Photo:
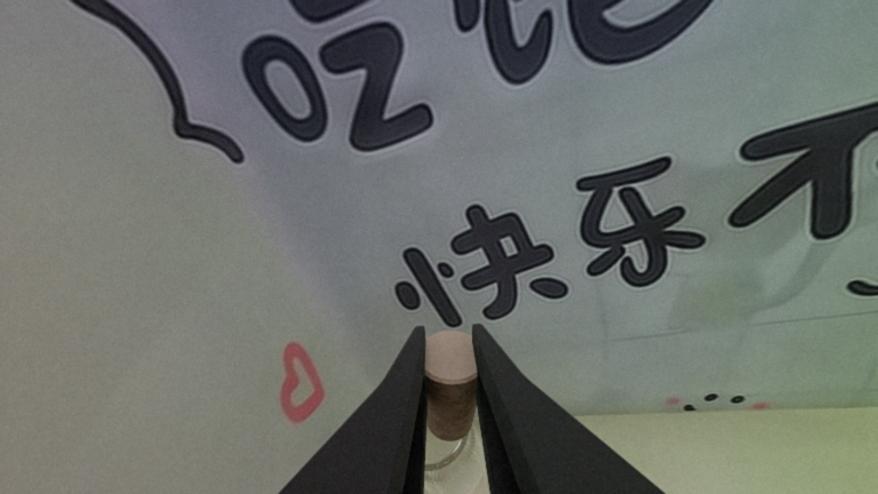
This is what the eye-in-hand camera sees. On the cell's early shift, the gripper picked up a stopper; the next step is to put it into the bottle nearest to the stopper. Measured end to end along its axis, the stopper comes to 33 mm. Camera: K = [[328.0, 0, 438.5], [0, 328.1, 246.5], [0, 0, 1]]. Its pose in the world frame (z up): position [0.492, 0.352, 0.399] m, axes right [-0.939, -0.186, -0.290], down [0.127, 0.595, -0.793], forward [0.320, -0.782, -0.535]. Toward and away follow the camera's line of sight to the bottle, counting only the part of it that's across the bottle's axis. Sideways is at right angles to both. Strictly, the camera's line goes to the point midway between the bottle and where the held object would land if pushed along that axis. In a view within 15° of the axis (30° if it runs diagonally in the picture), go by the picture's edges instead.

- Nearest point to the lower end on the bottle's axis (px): (430, 424)
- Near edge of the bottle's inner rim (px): (446, 453)
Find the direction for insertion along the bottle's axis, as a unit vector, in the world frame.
[0.00, 0.00, -1.00]
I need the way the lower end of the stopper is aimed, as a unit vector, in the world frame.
[0.26, 0.17, -0.95]
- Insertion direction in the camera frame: [0.29, 0.79, 0.54]
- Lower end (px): (449, 420)
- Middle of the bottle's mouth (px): (432, 427)
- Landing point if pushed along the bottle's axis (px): (451, 423)
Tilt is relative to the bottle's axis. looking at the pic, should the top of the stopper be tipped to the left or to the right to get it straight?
left
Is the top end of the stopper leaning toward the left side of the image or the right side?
Right side
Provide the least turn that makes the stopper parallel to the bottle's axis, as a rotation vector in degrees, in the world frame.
[-10, 15, 0]
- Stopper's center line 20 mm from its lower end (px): (450, 382)
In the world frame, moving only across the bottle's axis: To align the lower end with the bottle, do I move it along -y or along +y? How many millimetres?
2 mm +y
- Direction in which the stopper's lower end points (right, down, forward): [0.00, 0.89, 0.46]
